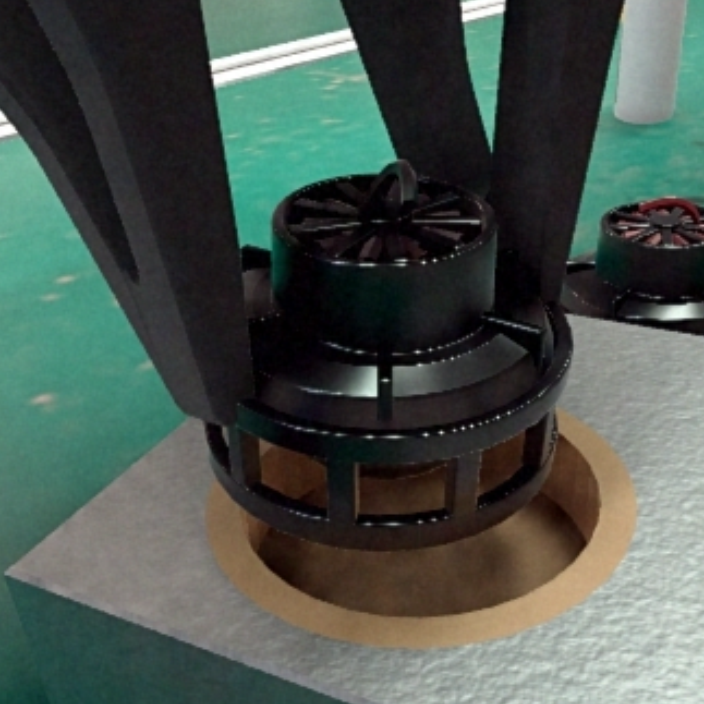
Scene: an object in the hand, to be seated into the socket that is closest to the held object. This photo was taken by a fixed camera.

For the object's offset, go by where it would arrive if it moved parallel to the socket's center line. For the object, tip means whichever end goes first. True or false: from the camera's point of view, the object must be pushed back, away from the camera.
False
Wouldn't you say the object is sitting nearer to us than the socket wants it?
No
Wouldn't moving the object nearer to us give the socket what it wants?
Yes
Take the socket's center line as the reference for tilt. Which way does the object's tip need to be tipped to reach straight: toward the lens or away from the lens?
Toward the lens, by 4°.
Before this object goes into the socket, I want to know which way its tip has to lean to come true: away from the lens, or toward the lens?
Toward the lens
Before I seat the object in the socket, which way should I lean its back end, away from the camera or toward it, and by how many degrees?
Away from the camera, by 4 degrees.
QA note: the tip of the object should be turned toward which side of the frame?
Right
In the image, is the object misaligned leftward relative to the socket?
Yes
